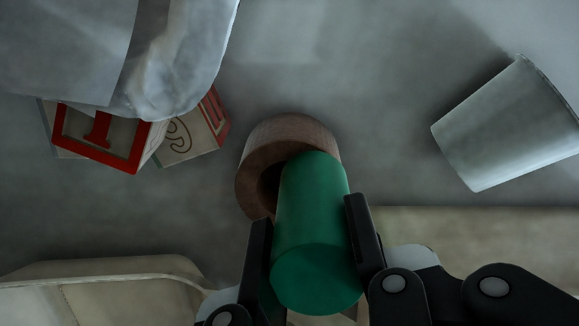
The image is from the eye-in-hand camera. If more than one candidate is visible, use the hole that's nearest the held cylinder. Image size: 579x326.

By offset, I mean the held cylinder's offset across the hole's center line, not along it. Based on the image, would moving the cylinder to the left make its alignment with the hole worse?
No
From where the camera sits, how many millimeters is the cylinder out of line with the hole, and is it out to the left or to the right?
10.4 mm, to the right
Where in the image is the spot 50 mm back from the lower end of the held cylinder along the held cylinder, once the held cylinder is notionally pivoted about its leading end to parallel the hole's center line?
x=318, y=259
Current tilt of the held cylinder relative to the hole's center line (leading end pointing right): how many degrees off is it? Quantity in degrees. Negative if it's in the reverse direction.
0
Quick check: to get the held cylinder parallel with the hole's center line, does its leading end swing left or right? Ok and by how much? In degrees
0 degrees
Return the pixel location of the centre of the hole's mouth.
x=289, y=190
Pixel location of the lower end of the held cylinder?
x=313, y=179
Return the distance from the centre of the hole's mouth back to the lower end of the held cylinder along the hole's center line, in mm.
0.4 mm
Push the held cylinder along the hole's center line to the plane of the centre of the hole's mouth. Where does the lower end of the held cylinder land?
x=313, y=179
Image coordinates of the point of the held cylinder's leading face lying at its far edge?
x=313, y=207
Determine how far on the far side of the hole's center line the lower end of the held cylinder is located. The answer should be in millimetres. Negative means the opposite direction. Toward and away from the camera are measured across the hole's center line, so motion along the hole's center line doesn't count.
-5.7
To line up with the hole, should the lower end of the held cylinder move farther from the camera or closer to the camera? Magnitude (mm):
Farther, 5.7 mm
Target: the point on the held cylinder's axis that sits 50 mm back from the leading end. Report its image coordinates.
x=317, y=259
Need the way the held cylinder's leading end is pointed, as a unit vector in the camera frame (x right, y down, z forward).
[0.03, -0.46, 0.89]
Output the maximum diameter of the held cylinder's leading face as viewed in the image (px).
66 px
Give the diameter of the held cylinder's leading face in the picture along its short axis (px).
57 px
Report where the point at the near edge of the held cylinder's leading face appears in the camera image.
x=313, y=149
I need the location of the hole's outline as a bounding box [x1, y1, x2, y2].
[256, 160, 323, 218]
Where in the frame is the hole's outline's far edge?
x=290, y=218
